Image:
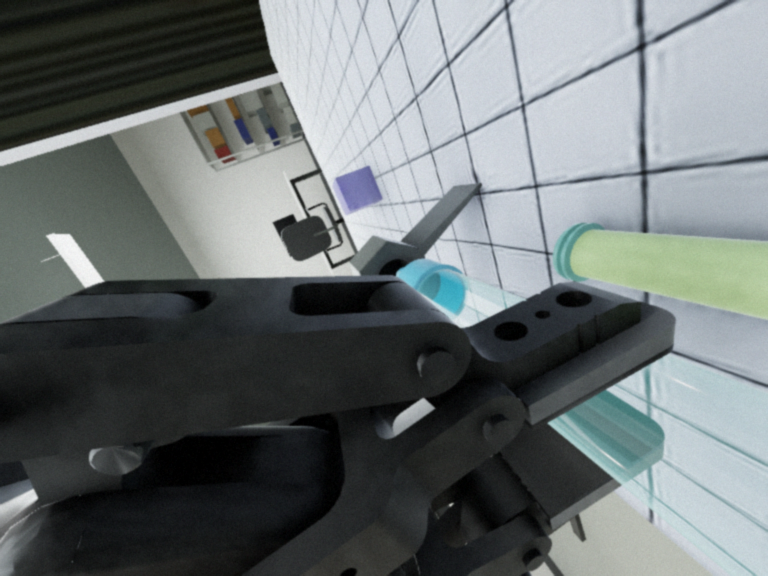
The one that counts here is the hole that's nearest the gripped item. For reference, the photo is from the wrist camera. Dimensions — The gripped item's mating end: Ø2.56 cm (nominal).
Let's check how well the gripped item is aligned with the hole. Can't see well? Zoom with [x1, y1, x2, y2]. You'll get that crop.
[360, 190, 500, 330]
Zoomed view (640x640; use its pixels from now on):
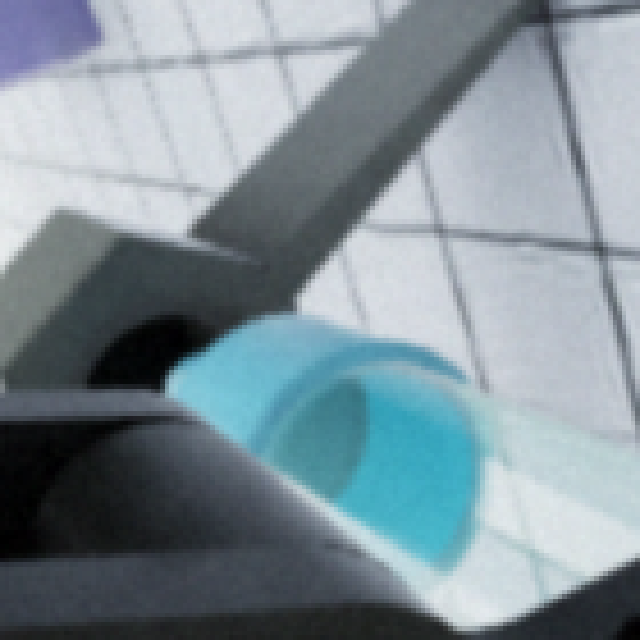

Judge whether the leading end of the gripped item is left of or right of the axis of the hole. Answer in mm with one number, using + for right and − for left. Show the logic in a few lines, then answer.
Leading end at (199, 390), hole at (169, 407)
Gap along the axis ≈ 4.1 mm
Pushed straight in, it lands at (188, 383)
Its miss has a component of 18.7 px right
Scale that way ≈ 6.35 px/mm
Offset = 18.7 / 6.35 = 2.9 mm
Final answer: +2.9

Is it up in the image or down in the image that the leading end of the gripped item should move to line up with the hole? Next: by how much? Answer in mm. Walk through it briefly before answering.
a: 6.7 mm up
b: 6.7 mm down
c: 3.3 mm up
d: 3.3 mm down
Leading end at (199, 390), hole at (169, 407)
Gap along the axis ≈ 4.1 mm
Pushed straight in, it lands at (188, 383)
Its miss has a component of 21.9 px up in the image
Scale that way ≈ 6.55 px/mm
Offset = 21.9 / 6.55 = 3.3 mm
Final answer: d

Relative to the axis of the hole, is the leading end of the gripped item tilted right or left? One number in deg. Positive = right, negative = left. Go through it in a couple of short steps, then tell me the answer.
Leading end at (199, 390)
50 mm back along its center line: (380, 497)
If it were straight, that would be at (372, 501)
The difference has a component of 8.2 px right
At about 8.26 px/mm, that's 8.2 / 8.26 = 1.0 mm
Its rear end leans asin(1.0 / 50) = 1° that way, so its leading end points left
Final answer: -1
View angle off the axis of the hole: 26°
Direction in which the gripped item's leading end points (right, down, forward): [-0.33, -0.27, 0.90]
